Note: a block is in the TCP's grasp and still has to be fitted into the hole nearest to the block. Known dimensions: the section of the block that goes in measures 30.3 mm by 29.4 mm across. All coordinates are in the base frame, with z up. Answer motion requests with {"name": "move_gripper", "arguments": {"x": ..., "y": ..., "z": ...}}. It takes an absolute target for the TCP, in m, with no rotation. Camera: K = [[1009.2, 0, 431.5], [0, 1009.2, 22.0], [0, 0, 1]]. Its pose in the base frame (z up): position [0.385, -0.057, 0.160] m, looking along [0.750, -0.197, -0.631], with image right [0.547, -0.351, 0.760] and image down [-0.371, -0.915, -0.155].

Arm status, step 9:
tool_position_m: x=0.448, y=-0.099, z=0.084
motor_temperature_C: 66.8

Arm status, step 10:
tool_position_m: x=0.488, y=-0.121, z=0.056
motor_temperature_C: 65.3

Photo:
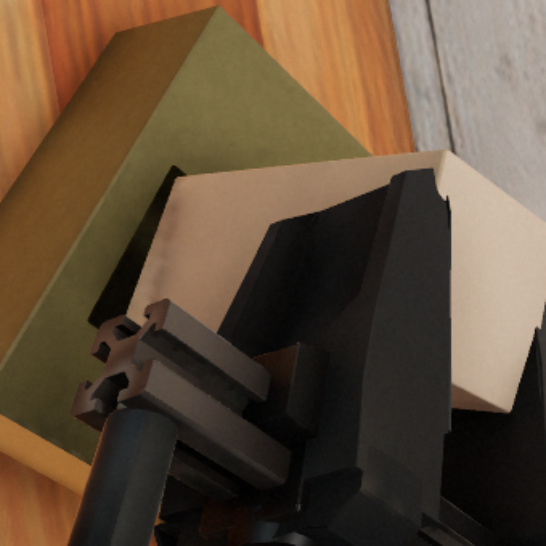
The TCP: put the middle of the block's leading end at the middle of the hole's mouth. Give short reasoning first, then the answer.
Now at x=0.488, y=-0.121, z=0.056
Move by x=0.000, y=0.000, z=-0.005
x: 0.488 + 0.000 = 0.488
y: -0.121 + 0.000 = -0.121
z: 0.056 - 0.005 = 0.051
=> {"name": "move_gripper", "arguments": {"x": 0.488, "y": -0.121, "z": 0.051}}
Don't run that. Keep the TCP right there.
{"name": "move_gripper", "arguments": {"x": 0.488, "y": -0.121, "z": 0.056}}
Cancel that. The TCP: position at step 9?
x=0.448, y=-0.099, z=0.084
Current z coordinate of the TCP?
0.056
